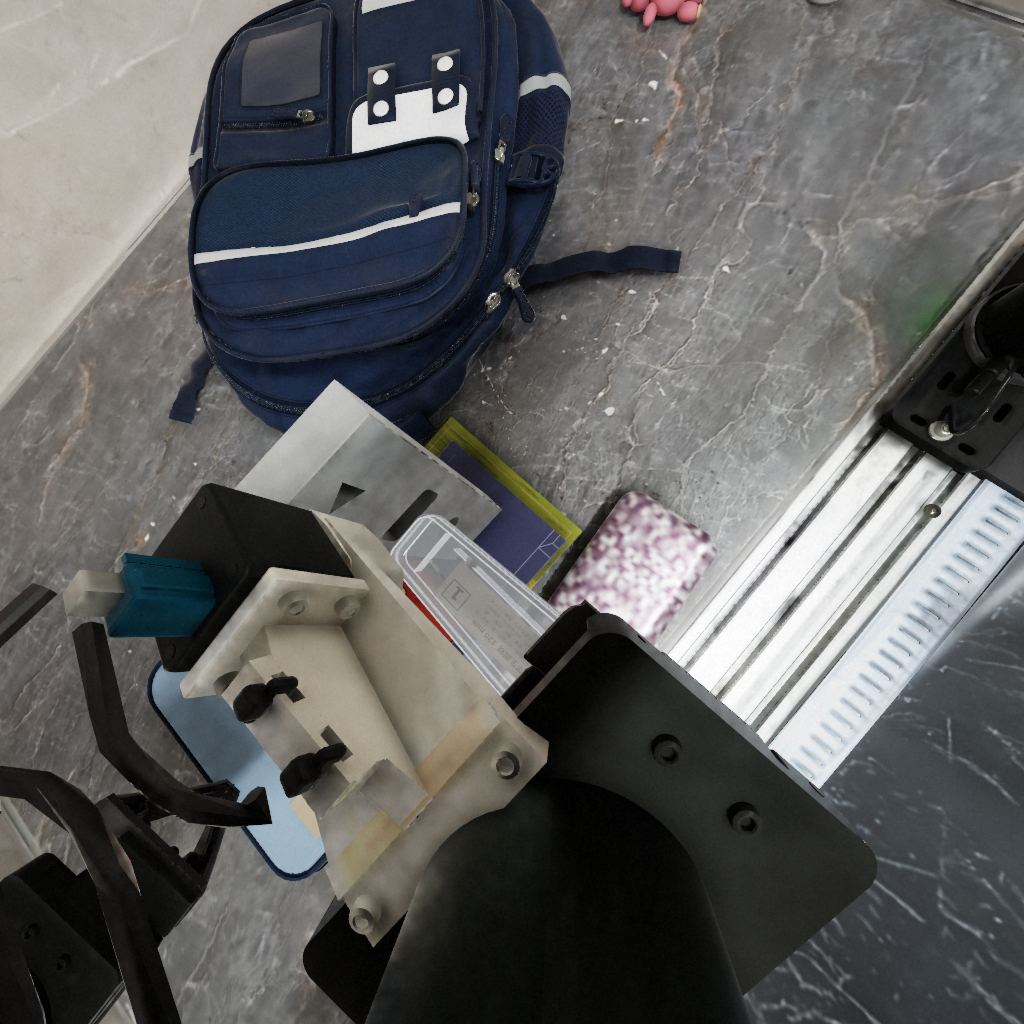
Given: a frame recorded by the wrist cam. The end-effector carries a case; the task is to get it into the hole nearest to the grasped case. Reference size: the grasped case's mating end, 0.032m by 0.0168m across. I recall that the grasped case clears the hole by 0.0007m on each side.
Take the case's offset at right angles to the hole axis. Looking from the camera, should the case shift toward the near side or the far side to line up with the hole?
Far side
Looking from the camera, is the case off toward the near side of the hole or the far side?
Near side
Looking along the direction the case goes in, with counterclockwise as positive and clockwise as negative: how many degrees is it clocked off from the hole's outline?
7°
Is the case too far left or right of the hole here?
left
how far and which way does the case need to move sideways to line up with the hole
5.8 mm right
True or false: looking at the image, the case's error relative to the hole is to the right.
False
